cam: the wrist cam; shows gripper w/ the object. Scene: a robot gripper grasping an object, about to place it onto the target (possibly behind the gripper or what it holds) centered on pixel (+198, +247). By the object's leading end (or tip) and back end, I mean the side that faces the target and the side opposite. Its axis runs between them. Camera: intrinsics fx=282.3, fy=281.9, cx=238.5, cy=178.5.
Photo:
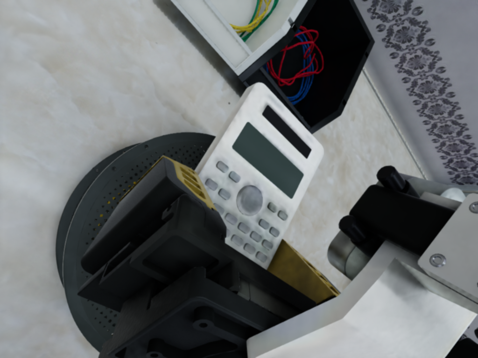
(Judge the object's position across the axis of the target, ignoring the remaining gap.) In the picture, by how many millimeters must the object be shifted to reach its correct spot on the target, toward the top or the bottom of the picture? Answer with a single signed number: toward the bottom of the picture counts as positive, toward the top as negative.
+34.4 mm
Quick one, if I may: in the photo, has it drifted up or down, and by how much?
Up, 34.4 mm
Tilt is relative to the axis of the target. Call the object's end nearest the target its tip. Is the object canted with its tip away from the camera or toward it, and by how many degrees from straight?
Tip away from the camera, 5°
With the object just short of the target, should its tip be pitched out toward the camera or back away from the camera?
Out toward the camera
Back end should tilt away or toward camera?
away
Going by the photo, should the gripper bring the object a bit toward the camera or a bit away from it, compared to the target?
A bit away from the camera, 19.7 mm.
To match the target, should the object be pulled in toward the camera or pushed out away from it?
Pushed out
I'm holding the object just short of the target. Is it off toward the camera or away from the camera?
It's off toward the camera.
